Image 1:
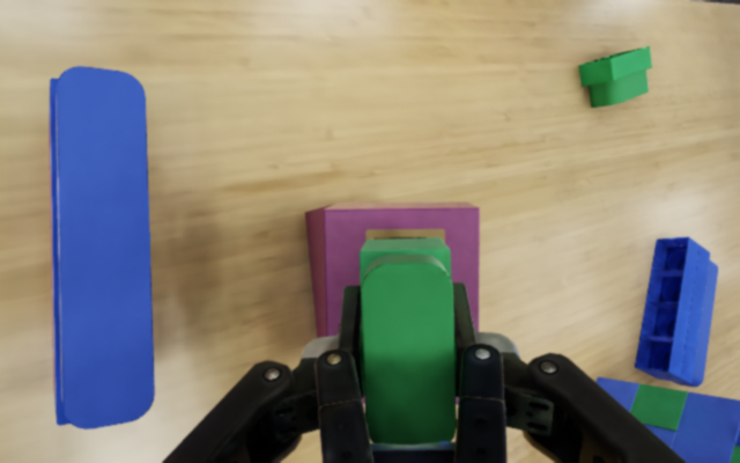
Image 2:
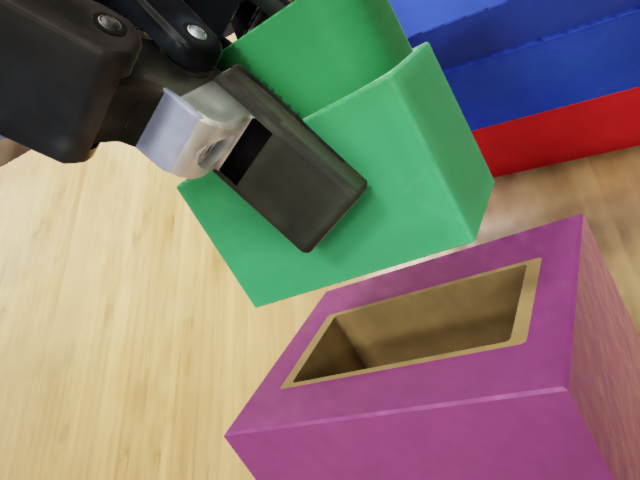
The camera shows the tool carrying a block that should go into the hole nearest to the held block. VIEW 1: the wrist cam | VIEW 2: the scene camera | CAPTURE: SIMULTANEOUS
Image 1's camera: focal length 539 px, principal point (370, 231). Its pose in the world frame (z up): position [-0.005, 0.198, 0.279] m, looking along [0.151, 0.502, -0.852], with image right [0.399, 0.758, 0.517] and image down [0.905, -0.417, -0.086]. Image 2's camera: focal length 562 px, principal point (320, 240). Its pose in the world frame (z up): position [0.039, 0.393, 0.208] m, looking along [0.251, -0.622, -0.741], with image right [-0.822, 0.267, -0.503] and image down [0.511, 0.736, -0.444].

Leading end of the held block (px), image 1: (405, 314)
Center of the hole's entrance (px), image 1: (405, 306)
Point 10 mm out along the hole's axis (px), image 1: (406, 311)
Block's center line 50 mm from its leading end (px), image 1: (408, 351)
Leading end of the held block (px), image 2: (370, 247)
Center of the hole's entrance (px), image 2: (404, 325)
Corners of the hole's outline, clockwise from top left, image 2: (335, 315), (527, 264), (509, 340), (291, 383)
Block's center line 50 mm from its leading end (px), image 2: (270, 70)
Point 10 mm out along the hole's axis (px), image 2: (387, 296)
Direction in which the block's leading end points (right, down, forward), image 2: [0.49, 0.83, 0.27]
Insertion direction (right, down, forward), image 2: [0.50, 0.83, 0.25]
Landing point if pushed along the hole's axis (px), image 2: (414, 322)
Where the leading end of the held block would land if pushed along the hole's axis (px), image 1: (404, 300)

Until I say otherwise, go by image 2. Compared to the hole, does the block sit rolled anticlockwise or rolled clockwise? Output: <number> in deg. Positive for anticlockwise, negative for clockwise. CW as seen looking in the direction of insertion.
1

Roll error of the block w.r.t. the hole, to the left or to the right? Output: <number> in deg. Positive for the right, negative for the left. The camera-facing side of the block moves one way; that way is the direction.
1

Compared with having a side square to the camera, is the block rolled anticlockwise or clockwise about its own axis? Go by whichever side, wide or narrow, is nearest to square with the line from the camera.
Clockwise

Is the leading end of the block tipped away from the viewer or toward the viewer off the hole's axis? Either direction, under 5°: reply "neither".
neither

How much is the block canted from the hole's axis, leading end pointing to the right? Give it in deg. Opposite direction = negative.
-1

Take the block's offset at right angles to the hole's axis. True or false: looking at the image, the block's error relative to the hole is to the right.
True

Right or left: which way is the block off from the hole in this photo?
It's off to the right.

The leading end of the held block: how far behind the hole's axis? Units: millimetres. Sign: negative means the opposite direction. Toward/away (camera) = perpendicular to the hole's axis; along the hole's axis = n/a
-1.2

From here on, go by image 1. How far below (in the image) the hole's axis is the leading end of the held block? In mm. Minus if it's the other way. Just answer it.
-2.9
